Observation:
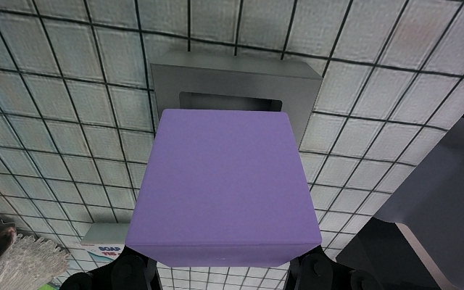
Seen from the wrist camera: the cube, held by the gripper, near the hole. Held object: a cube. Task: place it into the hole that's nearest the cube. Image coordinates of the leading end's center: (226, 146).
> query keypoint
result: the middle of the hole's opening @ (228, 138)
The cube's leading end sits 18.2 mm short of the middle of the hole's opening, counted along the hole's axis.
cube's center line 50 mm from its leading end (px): (225, 221)
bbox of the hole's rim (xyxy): [178, 91, 283, 174]
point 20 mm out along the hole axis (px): (226, 154)
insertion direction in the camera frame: [0.04, -0.58, 0.81]
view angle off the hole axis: 34.0 degrees
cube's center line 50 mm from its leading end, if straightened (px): (219, 207)
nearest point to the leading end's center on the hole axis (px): (226, 153)
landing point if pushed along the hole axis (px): (227, 132)
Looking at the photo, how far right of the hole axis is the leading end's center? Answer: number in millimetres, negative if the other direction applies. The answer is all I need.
-0.9
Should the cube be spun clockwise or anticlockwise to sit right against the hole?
clockwise
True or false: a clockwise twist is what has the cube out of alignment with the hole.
False
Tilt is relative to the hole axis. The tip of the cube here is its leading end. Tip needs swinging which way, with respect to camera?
Away from the camera.
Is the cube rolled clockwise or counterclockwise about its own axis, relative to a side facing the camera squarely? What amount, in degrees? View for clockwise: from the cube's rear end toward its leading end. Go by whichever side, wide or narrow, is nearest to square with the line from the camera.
clockwise, 0.6 degrees
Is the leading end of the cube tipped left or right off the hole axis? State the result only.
left
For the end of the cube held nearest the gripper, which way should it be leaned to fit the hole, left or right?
left
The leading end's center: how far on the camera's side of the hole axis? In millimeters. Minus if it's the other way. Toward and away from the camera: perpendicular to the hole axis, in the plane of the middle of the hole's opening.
+5.8
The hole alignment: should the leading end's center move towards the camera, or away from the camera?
away
